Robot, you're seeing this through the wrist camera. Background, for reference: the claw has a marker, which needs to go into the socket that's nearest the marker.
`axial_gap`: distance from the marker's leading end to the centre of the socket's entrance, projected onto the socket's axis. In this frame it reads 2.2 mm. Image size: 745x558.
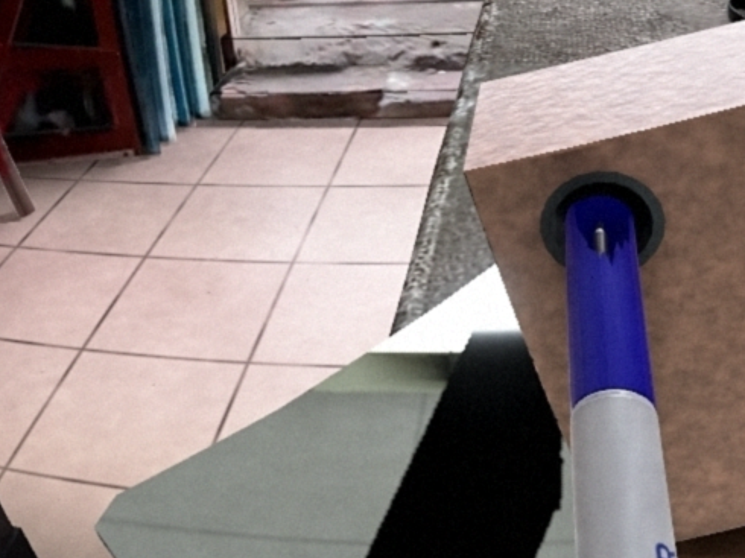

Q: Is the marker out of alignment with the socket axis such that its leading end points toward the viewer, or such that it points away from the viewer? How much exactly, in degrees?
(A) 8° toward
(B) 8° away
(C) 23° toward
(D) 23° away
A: A
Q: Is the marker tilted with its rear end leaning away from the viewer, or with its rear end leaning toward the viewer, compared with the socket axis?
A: Away
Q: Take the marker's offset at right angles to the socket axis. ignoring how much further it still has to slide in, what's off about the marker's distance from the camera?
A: it's too close
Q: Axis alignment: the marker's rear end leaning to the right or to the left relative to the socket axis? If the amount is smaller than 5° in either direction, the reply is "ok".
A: ok
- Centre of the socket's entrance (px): (602, 226)
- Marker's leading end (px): (599, 220)
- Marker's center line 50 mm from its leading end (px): (620, 491)
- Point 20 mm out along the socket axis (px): (609, 299)
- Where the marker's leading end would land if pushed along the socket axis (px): (598, 213)
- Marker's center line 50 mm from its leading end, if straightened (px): (621, 448)
